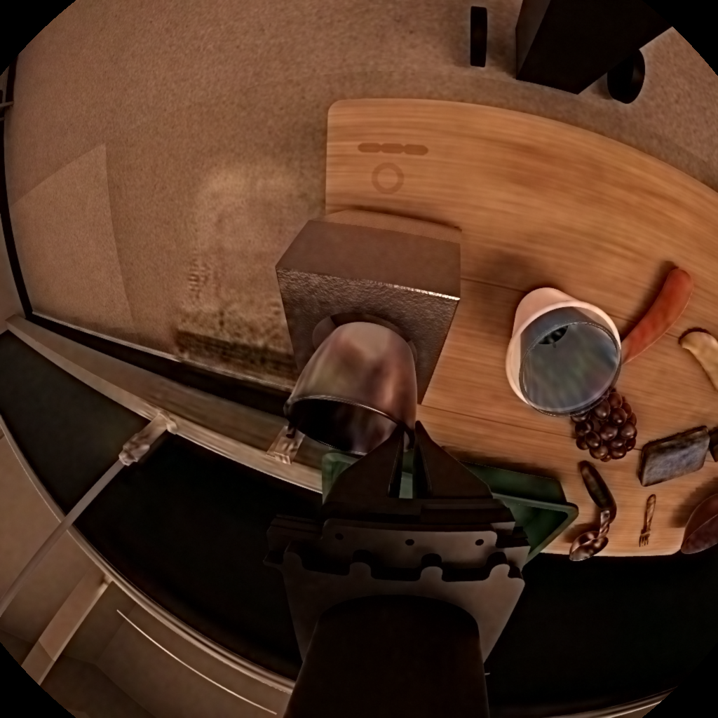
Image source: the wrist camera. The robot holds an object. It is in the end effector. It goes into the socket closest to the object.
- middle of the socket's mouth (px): (363, 351)
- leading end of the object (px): (370, 348)
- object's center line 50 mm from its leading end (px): (350, 419)
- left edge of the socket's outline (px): (312, 336)
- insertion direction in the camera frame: [0.24, -0.78, 0.58]
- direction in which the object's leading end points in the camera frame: [0.24, -0.79, 0.56]
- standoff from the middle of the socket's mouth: 5.1 mm
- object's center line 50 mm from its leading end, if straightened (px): (350, 419)
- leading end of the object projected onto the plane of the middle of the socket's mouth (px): (372, 342)

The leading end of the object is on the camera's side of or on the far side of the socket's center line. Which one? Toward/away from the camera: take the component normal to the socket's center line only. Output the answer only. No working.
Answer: camera's side

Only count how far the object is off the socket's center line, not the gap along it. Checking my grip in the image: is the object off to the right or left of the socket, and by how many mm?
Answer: Right, 4.0 mm

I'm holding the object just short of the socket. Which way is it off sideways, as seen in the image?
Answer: Right.
